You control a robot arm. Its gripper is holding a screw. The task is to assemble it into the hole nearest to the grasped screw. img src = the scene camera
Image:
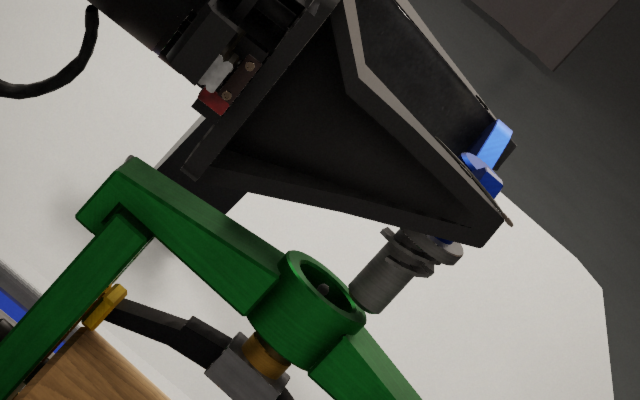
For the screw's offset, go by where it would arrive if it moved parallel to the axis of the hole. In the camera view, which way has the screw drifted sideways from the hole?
To the right
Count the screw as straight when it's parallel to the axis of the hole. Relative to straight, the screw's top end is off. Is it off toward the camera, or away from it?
toward
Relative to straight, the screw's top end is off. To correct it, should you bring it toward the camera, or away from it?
away
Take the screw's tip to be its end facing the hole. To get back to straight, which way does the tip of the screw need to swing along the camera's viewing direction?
Toward the camera
